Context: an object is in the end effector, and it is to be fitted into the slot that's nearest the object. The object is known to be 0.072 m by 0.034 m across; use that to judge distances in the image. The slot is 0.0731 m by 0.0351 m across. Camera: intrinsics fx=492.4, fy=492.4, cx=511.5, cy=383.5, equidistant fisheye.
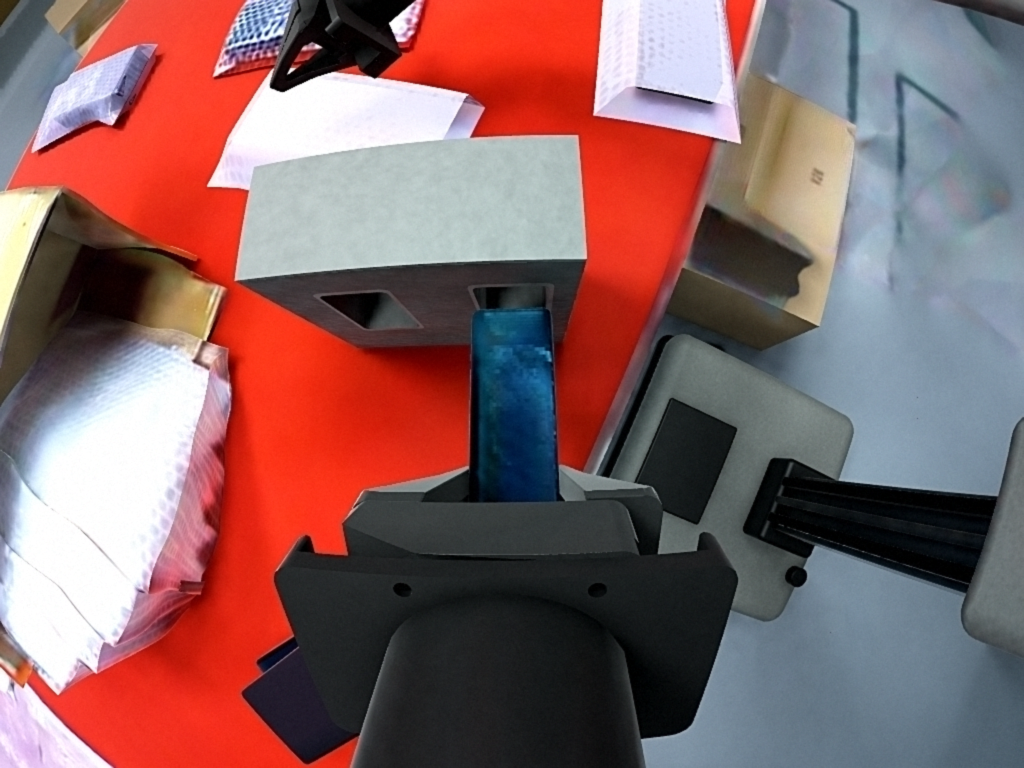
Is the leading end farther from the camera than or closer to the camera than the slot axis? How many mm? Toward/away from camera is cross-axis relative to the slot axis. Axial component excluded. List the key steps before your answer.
Leading end at (514, 342), slot at (513, 308)
Gap along the axis ≈ 20.6 mm
Pushed straight in, it lands at (514, 301)
Its miss has a component of 6.8 px closer to the camera
Scale that way ≈ 0.53 px/mm
Offset = 6.8 / 0.53 = 12.8 mm
So: Closer, 12.8 mm
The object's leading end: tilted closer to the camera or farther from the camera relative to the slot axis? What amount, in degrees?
Farther, 15°
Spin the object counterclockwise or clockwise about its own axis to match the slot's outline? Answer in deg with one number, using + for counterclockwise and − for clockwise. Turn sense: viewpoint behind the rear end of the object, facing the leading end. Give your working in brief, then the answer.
Across its leading end, its midline runs from (481, 343) to (547, 341)
Matched to the slot, that would run from (481, 343) to (547, 341)
So it's rolled about 0°
So: 0
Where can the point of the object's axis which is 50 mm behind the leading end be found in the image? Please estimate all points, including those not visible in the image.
(516, 442)
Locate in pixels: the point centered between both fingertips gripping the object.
(515, 480)
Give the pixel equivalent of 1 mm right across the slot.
1.9
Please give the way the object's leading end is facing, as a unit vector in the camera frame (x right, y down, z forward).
[-0.01, -0.93, 0.36]
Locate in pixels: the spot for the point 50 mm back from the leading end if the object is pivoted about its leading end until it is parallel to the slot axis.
(515, 446)
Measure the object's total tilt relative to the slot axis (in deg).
15°
